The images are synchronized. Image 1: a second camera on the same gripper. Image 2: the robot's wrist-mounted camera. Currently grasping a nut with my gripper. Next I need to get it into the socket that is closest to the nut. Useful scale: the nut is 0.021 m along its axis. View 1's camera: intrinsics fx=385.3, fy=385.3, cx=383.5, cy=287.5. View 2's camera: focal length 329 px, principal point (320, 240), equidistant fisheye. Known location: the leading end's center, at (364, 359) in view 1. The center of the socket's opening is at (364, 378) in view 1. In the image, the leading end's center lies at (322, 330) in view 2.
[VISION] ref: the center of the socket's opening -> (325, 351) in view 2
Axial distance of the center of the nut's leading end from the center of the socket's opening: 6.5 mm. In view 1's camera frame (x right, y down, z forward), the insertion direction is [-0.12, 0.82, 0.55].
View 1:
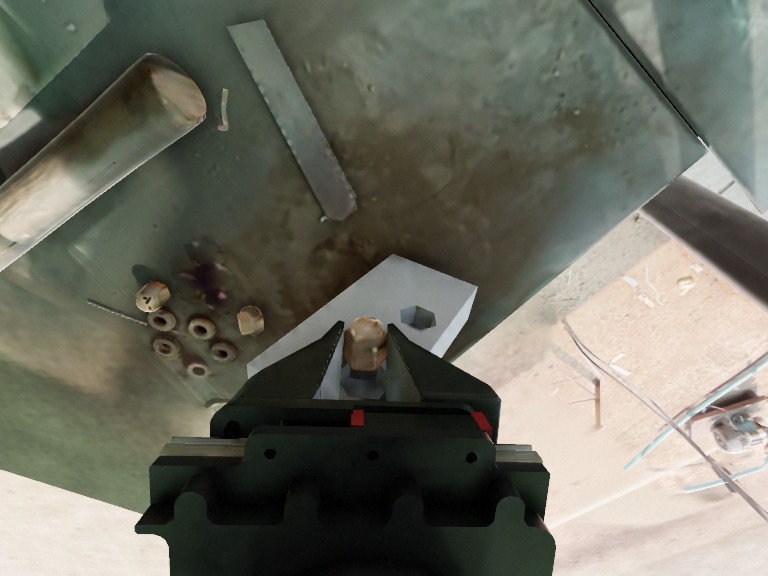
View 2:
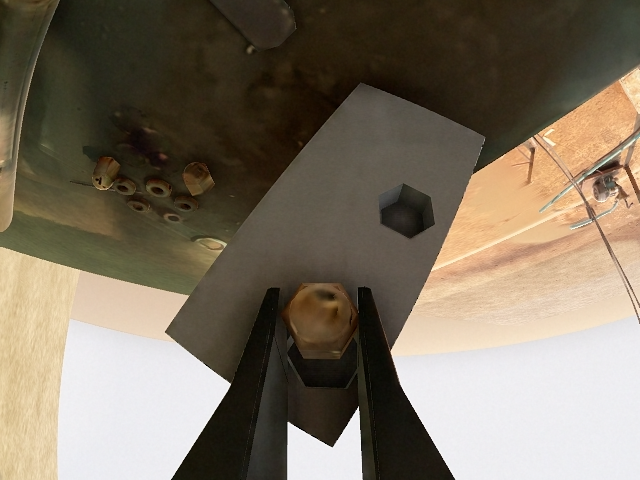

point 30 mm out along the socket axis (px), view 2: (324, 336)
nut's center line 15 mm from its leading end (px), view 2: (320, 315)

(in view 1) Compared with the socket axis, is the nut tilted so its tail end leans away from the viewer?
yes

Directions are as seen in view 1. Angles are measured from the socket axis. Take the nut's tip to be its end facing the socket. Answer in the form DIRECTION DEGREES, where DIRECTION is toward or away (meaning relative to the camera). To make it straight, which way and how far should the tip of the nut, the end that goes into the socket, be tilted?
away 4
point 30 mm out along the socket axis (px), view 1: (371, 326)
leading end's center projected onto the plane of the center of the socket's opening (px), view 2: (322, 333)

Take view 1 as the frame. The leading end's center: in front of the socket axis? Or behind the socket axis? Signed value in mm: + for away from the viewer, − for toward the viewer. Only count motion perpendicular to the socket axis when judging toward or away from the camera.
5.2
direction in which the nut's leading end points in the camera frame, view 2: [0.04, 0.49, 0.87]
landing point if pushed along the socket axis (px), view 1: (362, 369)
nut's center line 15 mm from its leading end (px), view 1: (366, 332)

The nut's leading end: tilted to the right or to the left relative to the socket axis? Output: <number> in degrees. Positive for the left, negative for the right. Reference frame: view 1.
-2

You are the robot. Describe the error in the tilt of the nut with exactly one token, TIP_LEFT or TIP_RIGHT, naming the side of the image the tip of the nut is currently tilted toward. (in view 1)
TIP_RIGHT
